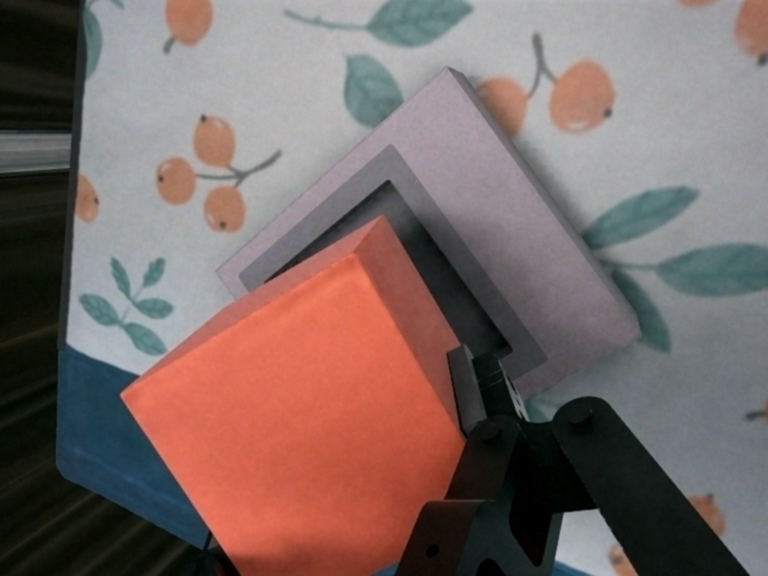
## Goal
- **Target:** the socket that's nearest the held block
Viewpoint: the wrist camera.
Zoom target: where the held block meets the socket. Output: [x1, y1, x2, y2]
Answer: [70, 50, 540, 520]
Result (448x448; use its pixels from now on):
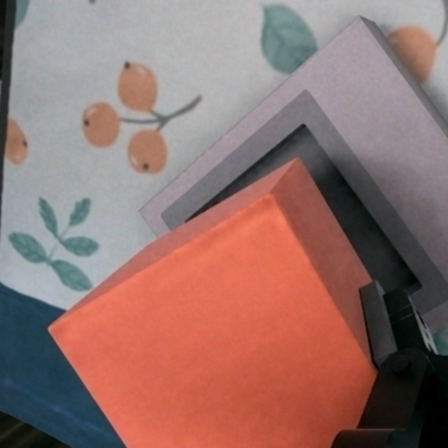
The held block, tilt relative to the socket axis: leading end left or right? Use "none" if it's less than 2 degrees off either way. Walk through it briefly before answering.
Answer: Leading end at (270, 289)
50 mm back along its center line: (244, 357)
If it were straight, that would be at (201, 354)
The difference has a component of 41.1 px right
At about 3.33 px/mm, that's 41.1 / 3.33 = 12.3 mm
Its back end leans asin(12.3 / 50) = 14° that way, so its leading end points left
=> left
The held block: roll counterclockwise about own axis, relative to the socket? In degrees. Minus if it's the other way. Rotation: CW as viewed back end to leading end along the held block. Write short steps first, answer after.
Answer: Across its leading end, its midline runs from (216, 204) to (320, 368)
Matched to the socket, that would run from (205, 212) to (331, 362)
So it's rolled about 8° clockwise
=> -8
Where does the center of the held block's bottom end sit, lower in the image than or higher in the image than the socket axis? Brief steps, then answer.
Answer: Leading end at (270, 289), socket at (293, 254)
Gap along the axis ≈ 21.7 mm
Pushed straight in, it lands at (290, 269)
Its miss has a component of 15.5 px down in the image
Scale that way ≈ 2.39 px/mm
Offset = 15.5 / 2.39 = 6.5 mm
=> lower
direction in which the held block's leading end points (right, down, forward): [0.09, -0.26, 0.96]
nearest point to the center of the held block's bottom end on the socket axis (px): (272, 272)
